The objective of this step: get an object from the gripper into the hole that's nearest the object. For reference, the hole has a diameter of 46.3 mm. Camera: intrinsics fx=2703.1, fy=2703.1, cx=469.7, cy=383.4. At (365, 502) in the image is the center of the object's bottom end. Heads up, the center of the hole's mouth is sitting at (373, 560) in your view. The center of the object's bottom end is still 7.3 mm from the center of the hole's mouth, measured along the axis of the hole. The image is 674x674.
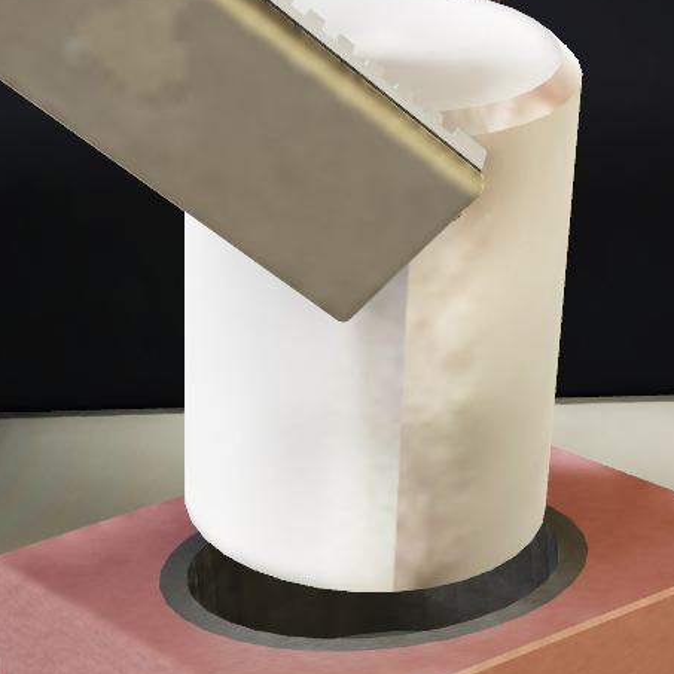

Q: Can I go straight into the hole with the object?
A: Not yet. Swing the object's upper end 6.1° to the left and 9.2° further from the camera, pivoting on its bottom. Shift the object 1.0 mm nearer to the camera. Then slide it straight in.
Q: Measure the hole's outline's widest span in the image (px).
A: 374 px
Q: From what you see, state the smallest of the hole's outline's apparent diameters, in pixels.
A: 145 px
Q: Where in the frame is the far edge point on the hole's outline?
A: (368, 492)
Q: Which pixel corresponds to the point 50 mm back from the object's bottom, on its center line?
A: (380, 127)
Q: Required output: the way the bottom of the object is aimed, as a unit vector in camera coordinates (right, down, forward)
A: [-0.05, 0.88, 0.47]
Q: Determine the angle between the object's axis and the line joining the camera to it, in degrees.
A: 59.5°
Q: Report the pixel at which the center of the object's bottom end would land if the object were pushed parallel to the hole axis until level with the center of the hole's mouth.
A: (369, 557)
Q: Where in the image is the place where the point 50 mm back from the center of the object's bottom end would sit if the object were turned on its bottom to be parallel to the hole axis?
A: (332, 107)
